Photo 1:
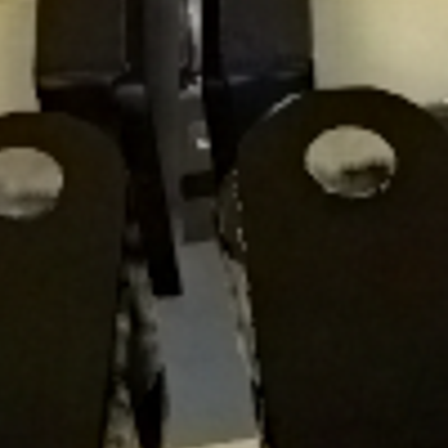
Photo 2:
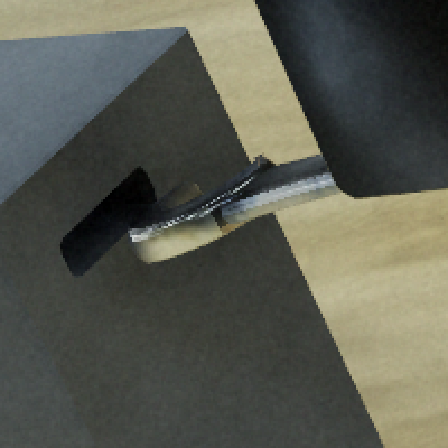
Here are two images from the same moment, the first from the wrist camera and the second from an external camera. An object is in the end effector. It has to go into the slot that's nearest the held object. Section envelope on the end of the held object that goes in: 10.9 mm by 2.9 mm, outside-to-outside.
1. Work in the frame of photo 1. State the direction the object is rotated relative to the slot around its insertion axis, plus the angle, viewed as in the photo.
clockwise, 3°
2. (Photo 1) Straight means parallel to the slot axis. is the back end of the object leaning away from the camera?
no
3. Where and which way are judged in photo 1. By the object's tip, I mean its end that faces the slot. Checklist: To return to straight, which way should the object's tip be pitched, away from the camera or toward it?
The tip should be pitched 11° toward the camera.
